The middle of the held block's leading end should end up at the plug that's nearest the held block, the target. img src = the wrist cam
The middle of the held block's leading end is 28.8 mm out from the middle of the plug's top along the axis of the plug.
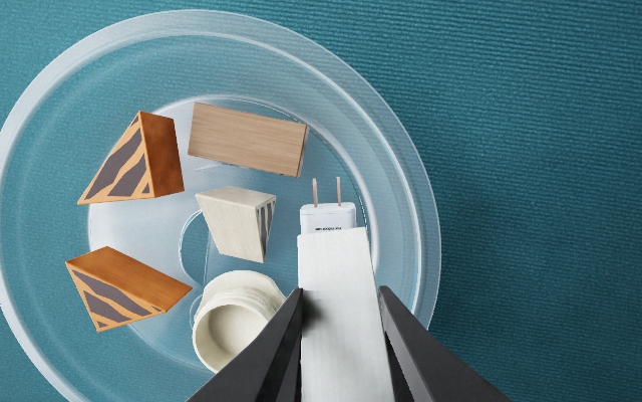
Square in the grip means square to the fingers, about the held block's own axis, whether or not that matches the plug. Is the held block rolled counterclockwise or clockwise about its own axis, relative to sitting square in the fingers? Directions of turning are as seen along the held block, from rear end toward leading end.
Counterclockwise
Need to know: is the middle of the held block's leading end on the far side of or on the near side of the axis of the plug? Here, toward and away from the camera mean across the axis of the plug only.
Far side
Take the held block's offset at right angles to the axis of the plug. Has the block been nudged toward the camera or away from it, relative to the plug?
Away from it
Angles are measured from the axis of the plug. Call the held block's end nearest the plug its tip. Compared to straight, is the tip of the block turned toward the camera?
Yes
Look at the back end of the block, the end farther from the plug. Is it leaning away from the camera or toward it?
Away
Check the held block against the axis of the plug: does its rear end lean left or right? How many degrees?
0 deg
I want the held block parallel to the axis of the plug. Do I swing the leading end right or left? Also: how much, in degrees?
0 deg
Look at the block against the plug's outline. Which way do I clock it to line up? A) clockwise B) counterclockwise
A
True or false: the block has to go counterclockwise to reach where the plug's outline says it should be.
False.
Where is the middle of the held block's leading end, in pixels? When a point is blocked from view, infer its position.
(338, 277)
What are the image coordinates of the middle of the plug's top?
(329, 250)
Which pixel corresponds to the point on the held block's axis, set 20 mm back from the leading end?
(338, 305)
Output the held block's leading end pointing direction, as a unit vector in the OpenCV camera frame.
[0.05, -0.22, 0.97]
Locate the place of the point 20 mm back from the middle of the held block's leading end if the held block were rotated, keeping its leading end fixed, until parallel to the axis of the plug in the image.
(338, 301)
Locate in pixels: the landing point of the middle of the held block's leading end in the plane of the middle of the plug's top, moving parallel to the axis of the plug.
(338, 254)
